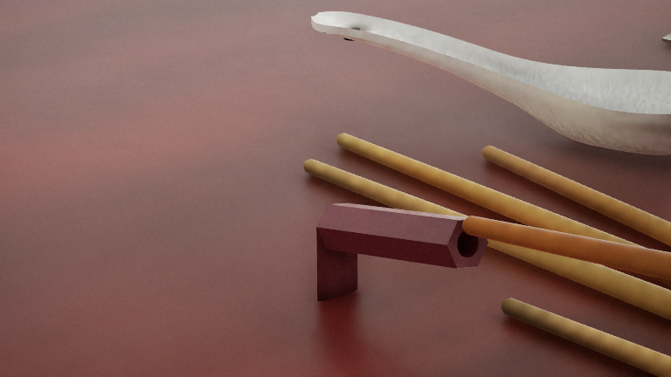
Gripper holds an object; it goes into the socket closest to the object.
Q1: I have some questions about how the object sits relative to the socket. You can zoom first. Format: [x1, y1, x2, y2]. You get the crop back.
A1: [440, 150, 590, 300]
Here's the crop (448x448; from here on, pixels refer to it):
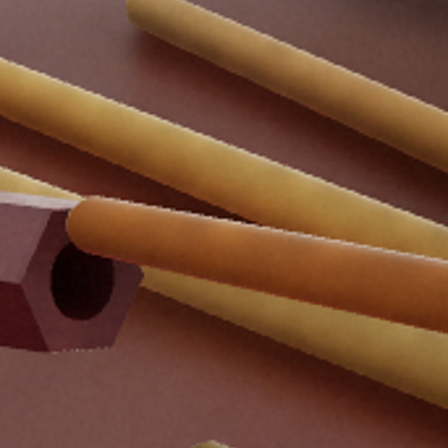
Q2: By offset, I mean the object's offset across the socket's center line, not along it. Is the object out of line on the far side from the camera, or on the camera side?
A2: On the camera side, 2.7 mm.
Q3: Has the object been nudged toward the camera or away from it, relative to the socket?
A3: Toward it
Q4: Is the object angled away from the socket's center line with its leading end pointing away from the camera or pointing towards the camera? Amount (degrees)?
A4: away, 3.2°
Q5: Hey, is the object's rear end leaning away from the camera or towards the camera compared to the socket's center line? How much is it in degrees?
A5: towards, 3.2°
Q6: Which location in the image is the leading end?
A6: (82, 222)
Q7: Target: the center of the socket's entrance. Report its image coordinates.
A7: (82, 279)
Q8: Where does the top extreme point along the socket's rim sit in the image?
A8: (88, 236)
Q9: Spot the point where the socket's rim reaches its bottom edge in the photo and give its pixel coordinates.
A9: (77, 321)
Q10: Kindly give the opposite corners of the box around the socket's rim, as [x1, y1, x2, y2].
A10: [50, 236, 114, 321]
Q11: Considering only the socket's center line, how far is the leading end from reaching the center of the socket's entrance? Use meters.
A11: 0.0021 m
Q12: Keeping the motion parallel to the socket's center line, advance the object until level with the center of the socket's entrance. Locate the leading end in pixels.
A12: (63, 220)
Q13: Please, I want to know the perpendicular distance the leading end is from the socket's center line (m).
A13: 0.0050 m
